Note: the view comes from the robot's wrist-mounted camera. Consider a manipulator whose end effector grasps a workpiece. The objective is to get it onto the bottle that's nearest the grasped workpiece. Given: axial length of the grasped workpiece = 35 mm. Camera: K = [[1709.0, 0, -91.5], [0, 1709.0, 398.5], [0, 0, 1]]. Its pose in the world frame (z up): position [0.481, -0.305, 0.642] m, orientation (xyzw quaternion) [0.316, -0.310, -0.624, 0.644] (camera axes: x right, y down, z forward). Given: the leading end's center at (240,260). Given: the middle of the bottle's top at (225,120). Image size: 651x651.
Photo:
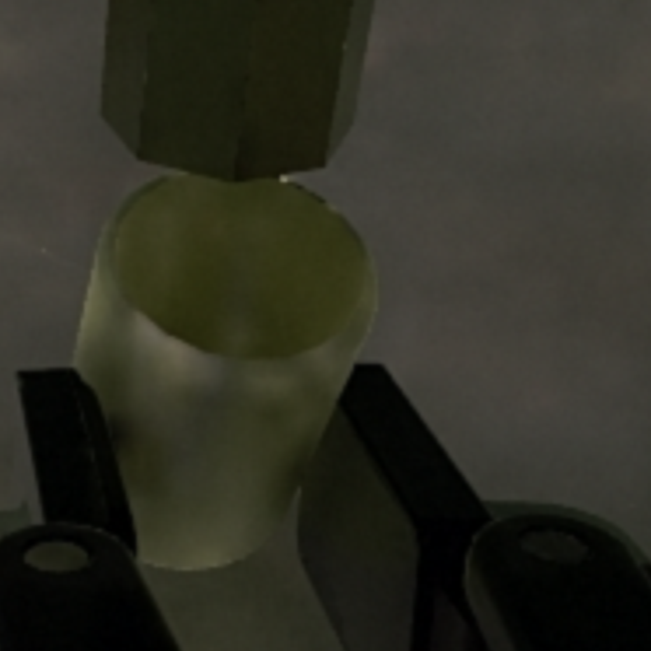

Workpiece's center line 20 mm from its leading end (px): (202,394)
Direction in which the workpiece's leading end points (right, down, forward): [0.03, -0.59, -0.81]
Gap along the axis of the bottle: 14 mm
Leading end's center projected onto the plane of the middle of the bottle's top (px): (258,122)

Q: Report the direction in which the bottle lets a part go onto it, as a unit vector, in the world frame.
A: [0.00, 0.00, -1.00]

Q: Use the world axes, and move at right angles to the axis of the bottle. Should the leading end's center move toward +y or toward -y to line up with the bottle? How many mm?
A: 3 mm +y

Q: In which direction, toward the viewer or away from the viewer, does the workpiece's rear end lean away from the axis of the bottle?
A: Away

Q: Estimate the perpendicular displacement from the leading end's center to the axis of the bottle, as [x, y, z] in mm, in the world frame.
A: [-0.5, 2.7, 0.0]

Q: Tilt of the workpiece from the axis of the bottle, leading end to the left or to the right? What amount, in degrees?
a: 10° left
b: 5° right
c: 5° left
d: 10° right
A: b

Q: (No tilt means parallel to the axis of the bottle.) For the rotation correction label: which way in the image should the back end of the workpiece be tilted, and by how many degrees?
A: Right, 5°

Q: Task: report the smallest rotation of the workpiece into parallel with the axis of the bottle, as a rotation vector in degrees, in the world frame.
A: [1, 17, 0]

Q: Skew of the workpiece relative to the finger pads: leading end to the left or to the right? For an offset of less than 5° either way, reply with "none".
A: none
